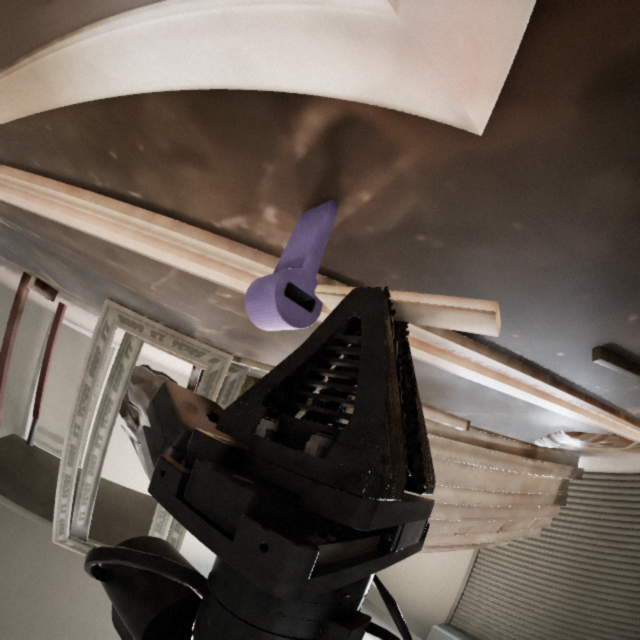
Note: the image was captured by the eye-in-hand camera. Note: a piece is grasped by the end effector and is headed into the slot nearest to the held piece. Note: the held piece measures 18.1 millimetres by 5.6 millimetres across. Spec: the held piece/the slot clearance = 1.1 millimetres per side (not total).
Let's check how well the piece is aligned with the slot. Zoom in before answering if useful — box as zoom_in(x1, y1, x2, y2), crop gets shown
zoom_in(220, 170, 490, 440)
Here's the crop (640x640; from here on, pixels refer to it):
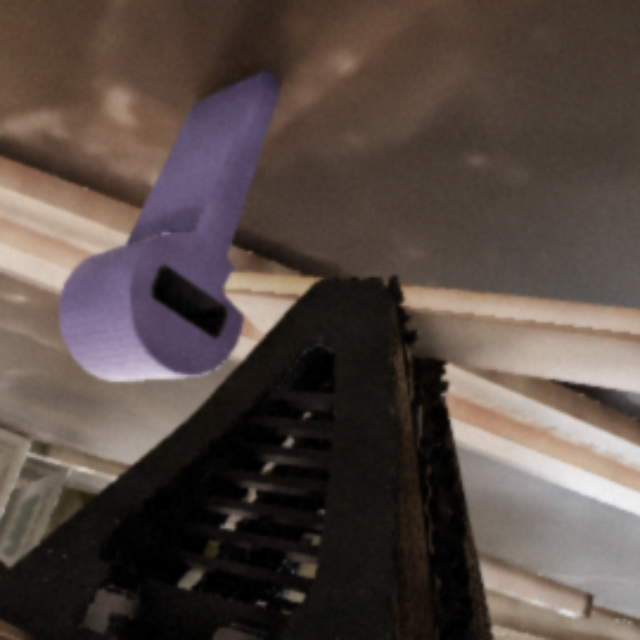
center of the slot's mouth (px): (190, 302)
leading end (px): (250, 304)
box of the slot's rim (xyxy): [151, 264, 226, 338]
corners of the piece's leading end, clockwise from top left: (233, 268), (277, 316), (267, 338), (221, 292)
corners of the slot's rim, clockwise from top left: (163, 264), (226, 308), (216, 338), (151, 295)
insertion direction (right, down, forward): [-0.67, 0.06, 0.74]
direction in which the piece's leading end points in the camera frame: [-0.76, -0.13, 0.64]
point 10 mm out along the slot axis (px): (219, 297)
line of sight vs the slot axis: 39°
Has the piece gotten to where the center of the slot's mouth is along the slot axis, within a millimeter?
no
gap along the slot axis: 21.6 mm
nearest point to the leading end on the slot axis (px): (256, 290)
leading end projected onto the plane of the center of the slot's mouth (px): (185, 315)
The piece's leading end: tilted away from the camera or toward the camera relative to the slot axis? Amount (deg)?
6° toward
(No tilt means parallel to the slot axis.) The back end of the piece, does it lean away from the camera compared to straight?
Yes
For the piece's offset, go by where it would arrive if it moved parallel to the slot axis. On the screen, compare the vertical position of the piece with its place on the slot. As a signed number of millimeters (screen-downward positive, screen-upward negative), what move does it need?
-2.6 mm
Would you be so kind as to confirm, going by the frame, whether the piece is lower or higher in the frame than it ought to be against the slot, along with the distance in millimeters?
Lower, 2.6 mm
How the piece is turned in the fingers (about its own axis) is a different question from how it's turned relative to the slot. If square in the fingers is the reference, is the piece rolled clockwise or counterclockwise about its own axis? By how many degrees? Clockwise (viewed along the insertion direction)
0°
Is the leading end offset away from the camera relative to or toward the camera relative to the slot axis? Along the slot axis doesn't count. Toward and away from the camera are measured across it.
toward
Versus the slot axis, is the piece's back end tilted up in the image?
no
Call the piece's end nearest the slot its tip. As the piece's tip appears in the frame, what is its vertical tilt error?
Tip tilted up
